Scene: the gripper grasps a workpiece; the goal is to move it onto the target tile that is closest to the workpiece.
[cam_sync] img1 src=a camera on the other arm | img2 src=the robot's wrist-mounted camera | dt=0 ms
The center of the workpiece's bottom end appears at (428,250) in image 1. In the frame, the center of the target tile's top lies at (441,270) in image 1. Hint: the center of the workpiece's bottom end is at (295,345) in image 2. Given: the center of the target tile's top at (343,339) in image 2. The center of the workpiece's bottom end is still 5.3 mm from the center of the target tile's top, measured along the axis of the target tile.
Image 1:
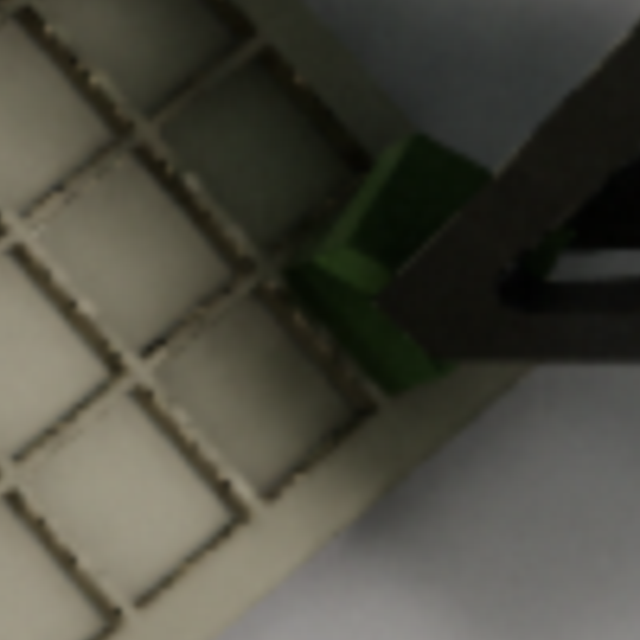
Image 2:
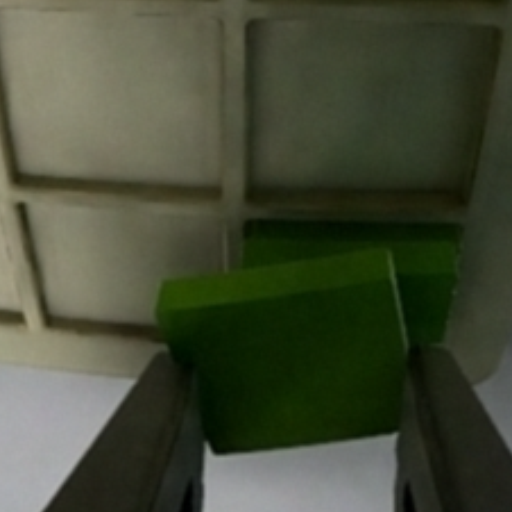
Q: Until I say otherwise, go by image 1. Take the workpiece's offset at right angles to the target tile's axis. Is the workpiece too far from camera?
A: No
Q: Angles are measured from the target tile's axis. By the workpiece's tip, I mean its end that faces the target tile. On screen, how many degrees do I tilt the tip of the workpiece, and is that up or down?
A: 8°, up
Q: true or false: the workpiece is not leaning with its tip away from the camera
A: false
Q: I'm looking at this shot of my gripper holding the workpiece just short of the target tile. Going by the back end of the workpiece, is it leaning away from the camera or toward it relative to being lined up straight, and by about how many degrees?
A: Toward the camera, 2°
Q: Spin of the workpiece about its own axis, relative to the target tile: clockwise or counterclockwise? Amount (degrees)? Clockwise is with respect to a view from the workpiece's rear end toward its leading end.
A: Counterclockwise, 13°
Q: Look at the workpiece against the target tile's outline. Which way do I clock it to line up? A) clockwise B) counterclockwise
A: A
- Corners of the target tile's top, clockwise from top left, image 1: (330,253), (439,162), (553,287), (444,380)
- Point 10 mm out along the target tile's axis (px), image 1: (515,245)
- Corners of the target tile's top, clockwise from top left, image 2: (238,269), (460,273), (431,394), (241,391)
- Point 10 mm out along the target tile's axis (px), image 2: (344,406)
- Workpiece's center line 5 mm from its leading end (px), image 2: (294,376)
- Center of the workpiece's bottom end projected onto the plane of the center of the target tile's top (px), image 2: (296,310)
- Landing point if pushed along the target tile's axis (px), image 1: (390,263)
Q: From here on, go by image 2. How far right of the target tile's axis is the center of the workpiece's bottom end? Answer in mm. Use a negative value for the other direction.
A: -6
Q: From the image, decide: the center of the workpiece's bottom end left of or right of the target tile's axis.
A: Left
